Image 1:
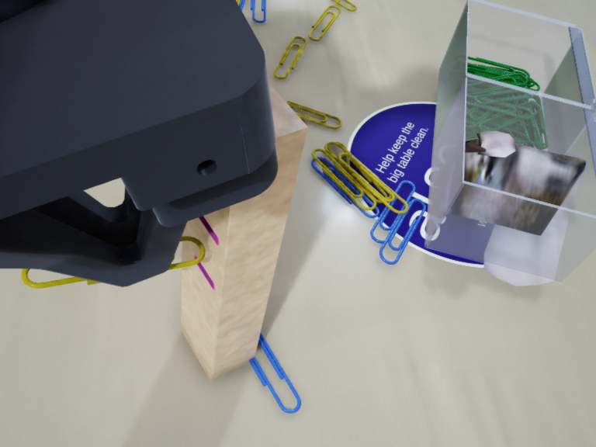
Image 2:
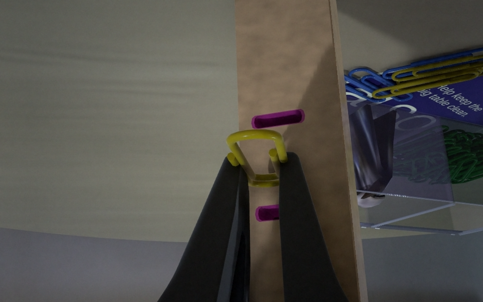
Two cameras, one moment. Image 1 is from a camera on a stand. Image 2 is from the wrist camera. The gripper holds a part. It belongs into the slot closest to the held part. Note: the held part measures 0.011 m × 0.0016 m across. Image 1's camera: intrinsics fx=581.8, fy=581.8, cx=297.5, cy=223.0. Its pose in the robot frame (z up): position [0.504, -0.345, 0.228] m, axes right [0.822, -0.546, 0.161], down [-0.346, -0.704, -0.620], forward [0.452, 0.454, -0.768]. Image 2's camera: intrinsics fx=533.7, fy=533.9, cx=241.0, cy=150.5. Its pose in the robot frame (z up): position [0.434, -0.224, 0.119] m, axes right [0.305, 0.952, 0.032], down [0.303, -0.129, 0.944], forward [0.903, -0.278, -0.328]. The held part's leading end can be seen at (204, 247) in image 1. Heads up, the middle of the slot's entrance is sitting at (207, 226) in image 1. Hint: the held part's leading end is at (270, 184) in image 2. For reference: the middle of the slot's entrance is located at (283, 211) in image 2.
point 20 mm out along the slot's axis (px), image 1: (143, 250)
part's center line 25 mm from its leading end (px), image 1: (120, 262)
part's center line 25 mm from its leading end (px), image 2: (261, 165)
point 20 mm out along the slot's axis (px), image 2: (261, 192)
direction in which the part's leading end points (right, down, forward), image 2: [0.13, 0.22, 0.97]
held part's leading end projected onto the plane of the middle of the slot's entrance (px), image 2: (272, 186)
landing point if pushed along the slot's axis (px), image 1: (210, 245)
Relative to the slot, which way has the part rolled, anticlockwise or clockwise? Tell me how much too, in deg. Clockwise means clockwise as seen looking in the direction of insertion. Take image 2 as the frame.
0 degrees
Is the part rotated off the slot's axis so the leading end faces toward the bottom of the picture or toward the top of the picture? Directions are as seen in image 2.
up
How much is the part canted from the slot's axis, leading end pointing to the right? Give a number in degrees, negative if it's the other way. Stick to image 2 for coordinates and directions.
-10
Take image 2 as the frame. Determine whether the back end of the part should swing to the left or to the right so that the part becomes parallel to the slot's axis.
left
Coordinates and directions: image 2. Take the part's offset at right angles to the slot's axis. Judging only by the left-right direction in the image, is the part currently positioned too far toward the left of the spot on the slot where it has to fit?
Yes
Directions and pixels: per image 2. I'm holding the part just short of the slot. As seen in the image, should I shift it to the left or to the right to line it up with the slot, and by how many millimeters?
To the right, 2.6 mm
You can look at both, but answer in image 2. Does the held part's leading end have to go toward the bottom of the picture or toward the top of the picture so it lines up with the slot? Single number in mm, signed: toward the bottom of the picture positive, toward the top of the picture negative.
+6.6
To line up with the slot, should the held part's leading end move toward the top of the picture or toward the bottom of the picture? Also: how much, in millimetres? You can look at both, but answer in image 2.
6.6 mm down
